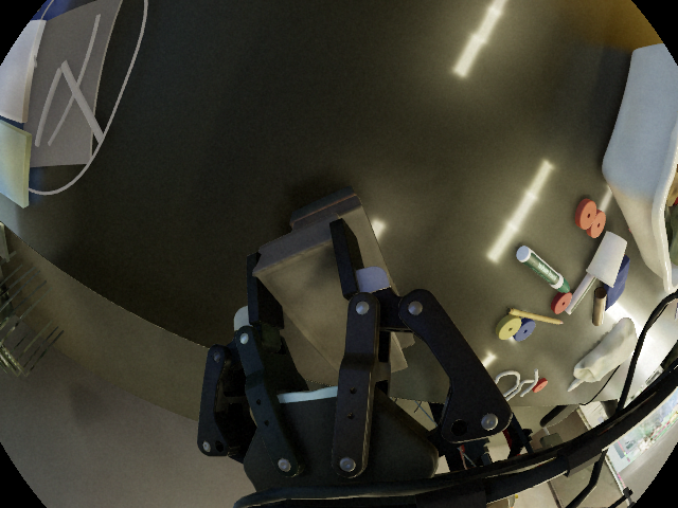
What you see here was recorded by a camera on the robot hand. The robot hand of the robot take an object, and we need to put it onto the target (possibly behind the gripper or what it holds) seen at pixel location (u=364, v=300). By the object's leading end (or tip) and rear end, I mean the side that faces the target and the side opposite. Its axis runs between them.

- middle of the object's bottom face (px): (342, 304)
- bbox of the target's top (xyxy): [289, 204, 417, 363]
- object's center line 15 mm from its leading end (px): (344, 321)
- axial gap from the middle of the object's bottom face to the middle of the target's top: 7.5 mm
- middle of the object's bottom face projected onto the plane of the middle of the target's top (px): (341, 298)
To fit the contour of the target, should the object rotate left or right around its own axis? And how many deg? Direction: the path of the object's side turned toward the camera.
1° right
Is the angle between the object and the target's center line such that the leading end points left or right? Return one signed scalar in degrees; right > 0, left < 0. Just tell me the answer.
0
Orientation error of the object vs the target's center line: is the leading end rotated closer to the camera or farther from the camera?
closer
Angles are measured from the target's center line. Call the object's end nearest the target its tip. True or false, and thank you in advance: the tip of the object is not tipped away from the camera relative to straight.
True
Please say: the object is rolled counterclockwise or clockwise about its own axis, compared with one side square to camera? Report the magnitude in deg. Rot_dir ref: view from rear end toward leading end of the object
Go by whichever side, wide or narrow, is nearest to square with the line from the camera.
17° counterclockwise
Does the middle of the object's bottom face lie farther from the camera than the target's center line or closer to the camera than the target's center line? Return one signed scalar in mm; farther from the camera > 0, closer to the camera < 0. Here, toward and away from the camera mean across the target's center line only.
-6.5
